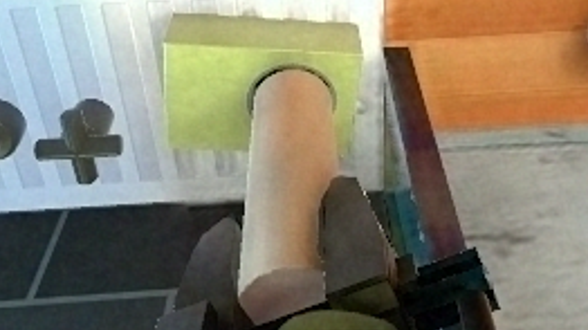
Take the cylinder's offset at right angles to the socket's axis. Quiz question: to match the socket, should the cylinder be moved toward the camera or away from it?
Away from it
